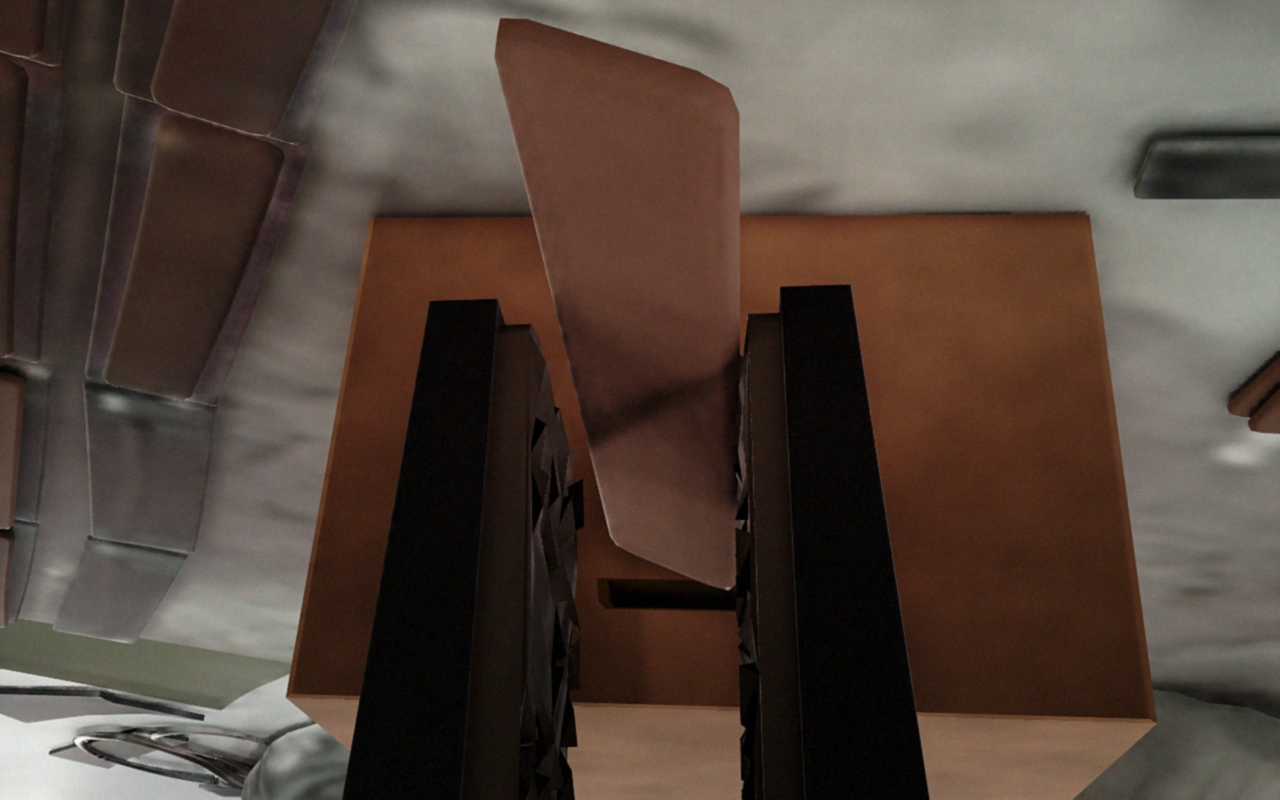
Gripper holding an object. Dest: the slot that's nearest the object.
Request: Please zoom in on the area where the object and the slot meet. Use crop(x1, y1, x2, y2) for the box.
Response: crop(500, 320, 880, 700)
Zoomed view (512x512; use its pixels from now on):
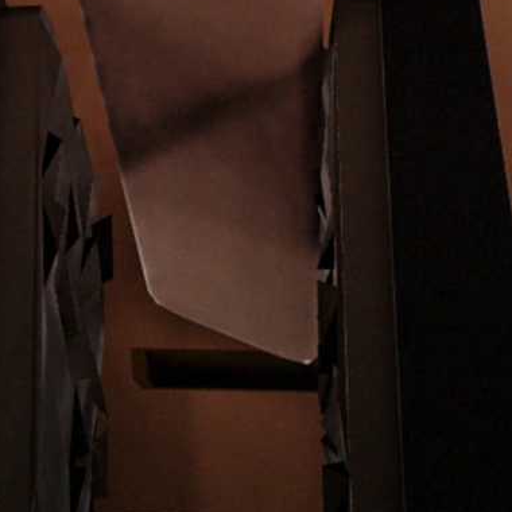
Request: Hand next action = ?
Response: Roll the object 22 degrees counterclockwise, as seen from its tail end. Then push it straight in.
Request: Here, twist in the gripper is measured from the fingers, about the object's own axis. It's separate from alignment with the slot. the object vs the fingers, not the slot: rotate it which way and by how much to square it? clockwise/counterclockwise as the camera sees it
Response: counterclockwise, 24°
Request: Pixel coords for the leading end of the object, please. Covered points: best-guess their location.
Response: [233, 333]
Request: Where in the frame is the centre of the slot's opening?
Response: [241, 370]
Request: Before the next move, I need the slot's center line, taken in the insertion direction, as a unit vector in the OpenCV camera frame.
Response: [0.08, 0.46, 0.88]
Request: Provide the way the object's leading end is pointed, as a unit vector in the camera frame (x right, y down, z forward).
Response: [0.07, 0.46, 0.88]
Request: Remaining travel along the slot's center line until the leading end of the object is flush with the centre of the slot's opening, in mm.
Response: 9 mm
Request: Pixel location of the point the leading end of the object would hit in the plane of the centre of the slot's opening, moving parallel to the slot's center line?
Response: [240, 377]
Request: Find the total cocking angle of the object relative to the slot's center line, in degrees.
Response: 1
